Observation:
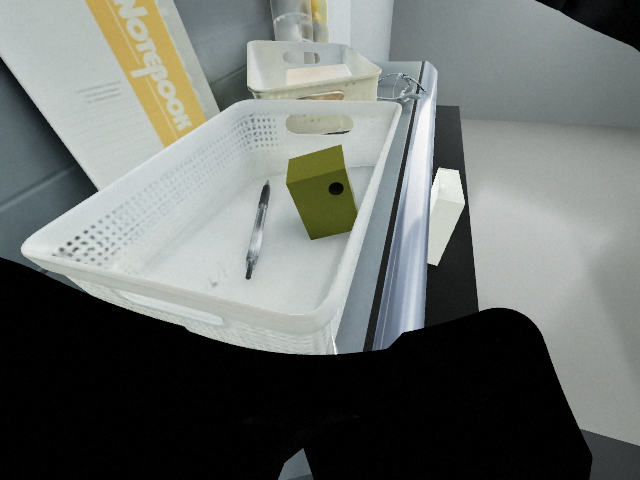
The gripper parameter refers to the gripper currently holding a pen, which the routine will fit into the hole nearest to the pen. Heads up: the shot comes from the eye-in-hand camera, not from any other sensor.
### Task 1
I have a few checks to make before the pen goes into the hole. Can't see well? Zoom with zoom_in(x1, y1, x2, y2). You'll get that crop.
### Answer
zoom_in(170, 160, 390, 380)
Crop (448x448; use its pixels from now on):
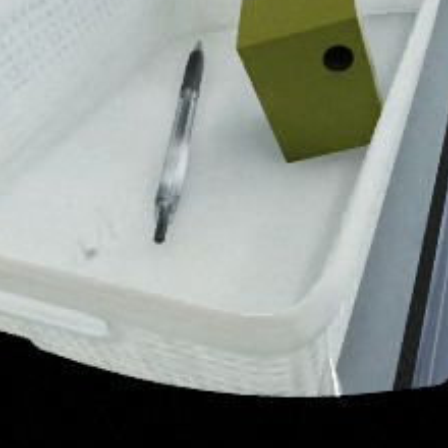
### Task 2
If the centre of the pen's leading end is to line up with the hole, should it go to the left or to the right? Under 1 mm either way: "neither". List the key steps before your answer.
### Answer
Leading end at (328, 358), hole at (338, 58)
Gap along the axis ≈ 116.0 mm
Pushed straight in, it lands at (314, 74)
Its miss has a component of 25.1 px to the left
Scale that way ≈ 2.66 px/mm
Offset = 25.1 / 2.66 = 9.4 mm
So: Right
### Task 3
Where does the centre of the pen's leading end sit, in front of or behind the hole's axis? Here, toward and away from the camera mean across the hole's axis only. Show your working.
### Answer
Leading end at (328, 358), hole at (338, 58)
Gap along the axis ≈ 116.0 mm
Pushed straight in, it lands at (314, 74)
Its miss has a component of 13.6 px away from the viewer
Scale that way ≈ 2.23 px/mm
Offset = 13.6 / 2.23 = 6.1 mm
So: Behind
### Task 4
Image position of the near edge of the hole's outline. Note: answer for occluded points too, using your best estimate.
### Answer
(337, 45)
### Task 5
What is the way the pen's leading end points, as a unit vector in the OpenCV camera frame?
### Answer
[-0.02, -0.69, 0.72]
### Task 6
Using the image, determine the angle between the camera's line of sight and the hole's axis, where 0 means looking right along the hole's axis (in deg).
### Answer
34
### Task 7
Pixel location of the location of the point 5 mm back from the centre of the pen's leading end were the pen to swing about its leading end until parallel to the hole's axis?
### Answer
(329, 378)
